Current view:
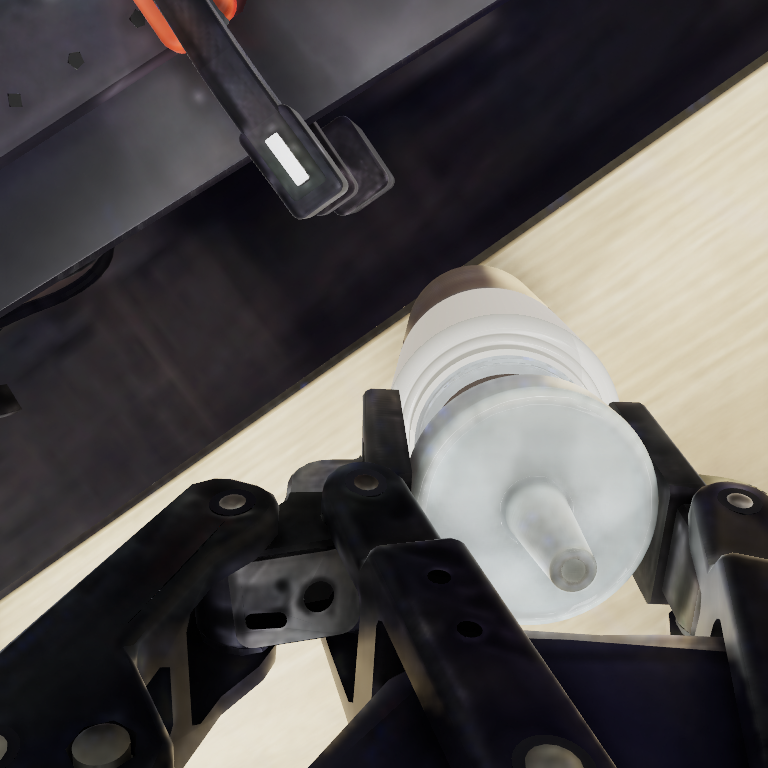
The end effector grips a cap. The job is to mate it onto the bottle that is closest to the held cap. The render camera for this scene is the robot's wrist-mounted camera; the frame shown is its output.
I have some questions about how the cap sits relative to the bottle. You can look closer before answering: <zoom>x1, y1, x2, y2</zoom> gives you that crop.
<zoom>340, 230, 730, 620</zoom>
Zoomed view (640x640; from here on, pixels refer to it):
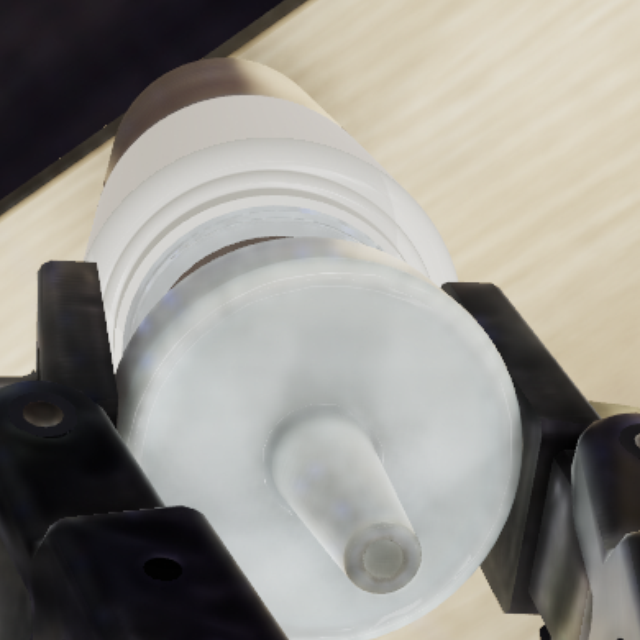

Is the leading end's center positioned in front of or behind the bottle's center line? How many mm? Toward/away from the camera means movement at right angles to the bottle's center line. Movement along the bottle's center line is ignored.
Behind, 1.5 mm

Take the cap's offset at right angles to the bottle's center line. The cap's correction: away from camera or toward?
Toward the camera.

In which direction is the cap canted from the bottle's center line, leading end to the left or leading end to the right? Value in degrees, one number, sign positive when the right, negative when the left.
-6
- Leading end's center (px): (299, 426)
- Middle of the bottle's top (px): (275, 364)
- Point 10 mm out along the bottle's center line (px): (282, 390)
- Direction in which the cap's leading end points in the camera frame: [-0.05, -0.19, 0.98]
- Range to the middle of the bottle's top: 16.7 cm
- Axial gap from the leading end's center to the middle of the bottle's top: 18.2 mm
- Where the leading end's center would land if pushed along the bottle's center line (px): (285, 374)
